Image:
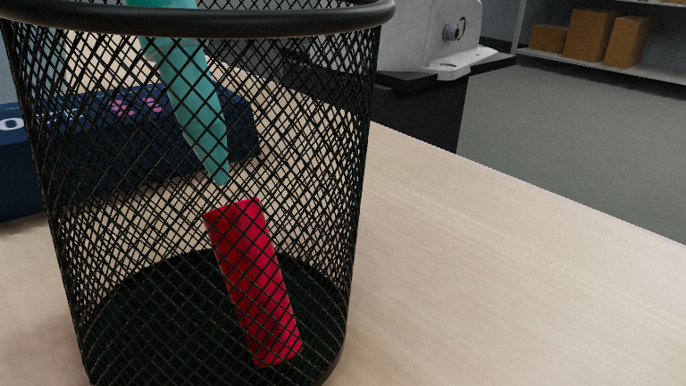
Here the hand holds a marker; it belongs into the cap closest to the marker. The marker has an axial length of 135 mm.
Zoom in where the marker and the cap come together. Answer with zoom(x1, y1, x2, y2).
zoom(100, 70, 300, 270)
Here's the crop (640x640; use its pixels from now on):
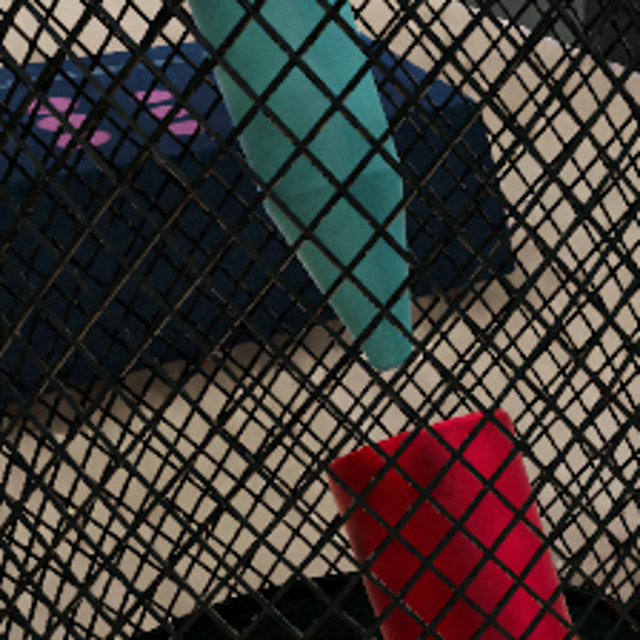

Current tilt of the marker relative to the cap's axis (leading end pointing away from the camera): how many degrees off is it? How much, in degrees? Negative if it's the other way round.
9

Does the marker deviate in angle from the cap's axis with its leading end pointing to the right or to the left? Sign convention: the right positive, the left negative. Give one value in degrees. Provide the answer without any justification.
1

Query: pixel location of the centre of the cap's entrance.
[416, 437]

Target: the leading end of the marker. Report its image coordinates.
[395, 368]

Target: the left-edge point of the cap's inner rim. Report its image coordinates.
[337, 462]

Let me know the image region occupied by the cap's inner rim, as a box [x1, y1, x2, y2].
[337, 411, 493, 463]

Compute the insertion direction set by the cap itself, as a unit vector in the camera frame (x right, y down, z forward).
[0.32, 0.95, -0.05]

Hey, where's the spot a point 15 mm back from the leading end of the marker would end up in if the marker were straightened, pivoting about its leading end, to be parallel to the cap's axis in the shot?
[338, 193]

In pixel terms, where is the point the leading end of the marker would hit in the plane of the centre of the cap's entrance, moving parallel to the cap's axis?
[414, 424]
